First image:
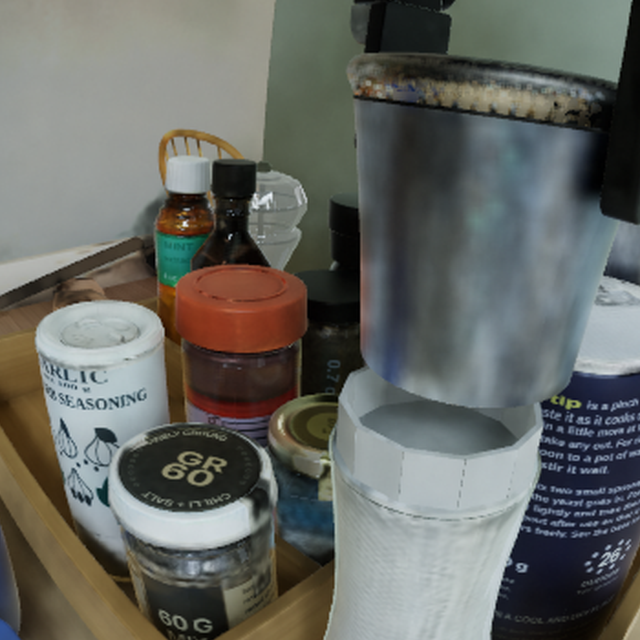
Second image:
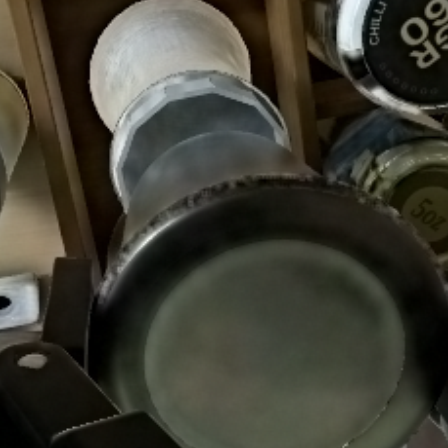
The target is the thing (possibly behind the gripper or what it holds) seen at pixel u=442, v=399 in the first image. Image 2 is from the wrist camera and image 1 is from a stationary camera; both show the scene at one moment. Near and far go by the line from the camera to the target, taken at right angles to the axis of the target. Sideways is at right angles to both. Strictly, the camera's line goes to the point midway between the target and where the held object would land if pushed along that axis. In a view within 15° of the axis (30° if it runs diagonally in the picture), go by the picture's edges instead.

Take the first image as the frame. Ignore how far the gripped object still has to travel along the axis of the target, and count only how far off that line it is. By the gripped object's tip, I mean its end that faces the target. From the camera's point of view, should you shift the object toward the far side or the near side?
The near side
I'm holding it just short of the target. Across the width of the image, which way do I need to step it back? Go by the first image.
To the left.
